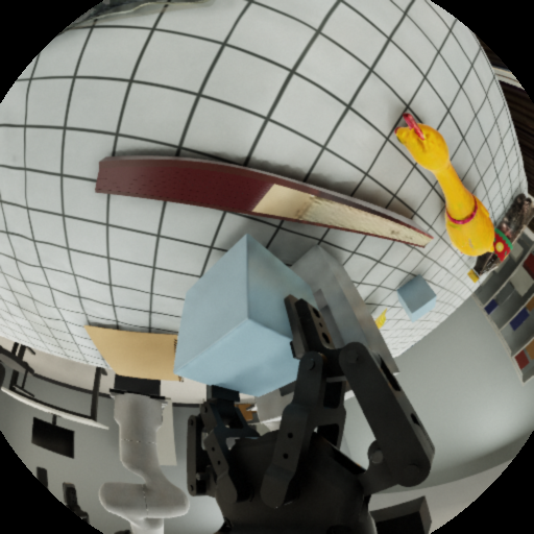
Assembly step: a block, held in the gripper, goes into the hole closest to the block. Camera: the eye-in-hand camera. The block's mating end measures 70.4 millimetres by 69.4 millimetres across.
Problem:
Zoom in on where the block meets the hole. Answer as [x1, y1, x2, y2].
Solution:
[180, 220, 420, 460]
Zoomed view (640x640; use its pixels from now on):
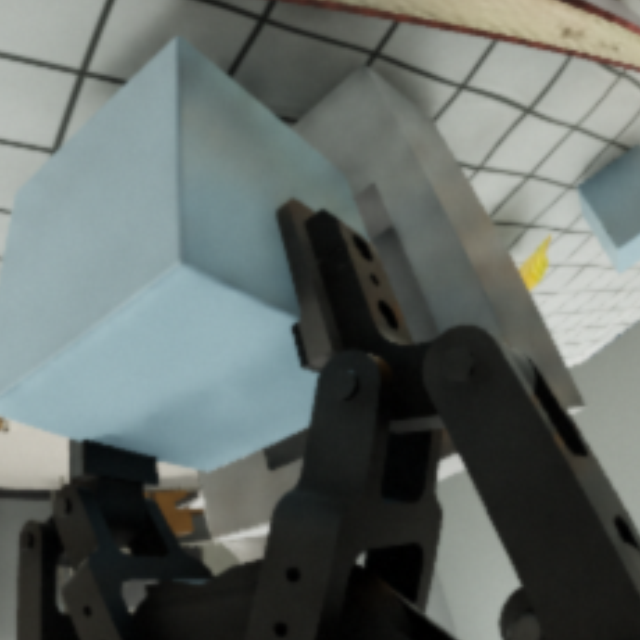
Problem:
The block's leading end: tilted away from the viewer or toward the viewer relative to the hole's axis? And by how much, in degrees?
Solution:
toward, 1°
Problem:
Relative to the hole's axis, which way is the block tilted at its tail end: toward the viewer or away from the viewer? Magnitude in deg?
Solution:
away, 1°
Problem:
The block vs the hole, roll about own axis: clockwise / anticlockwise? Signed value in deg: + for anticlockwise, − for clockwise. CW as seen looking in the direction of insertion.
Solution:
+2
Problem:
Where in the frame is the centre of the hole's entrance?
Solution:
(323, 331)
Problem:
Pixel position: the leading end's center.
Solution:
(280, 323)
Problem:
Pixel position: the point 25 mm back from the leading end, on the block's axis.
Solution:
(219, 294)
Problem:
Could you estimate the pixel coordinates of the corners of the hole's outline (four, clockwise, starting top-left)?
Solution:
(227, 291), (373, 181), (460, 381), (268, 471)
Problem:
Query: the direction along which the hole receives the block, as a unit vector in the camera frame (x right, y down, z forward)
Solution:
[0.73, 0.39, 0.57]
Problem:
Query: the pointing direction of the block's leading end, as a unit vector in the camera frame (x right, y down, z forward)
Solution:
[0.69, 0.52, 0.50]
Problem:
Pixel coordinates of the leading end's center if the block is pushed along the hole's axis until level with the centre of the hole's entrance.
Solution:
(322, 333)
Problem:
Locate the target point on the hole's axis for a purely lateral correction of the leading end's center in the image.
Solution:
(281, 321)
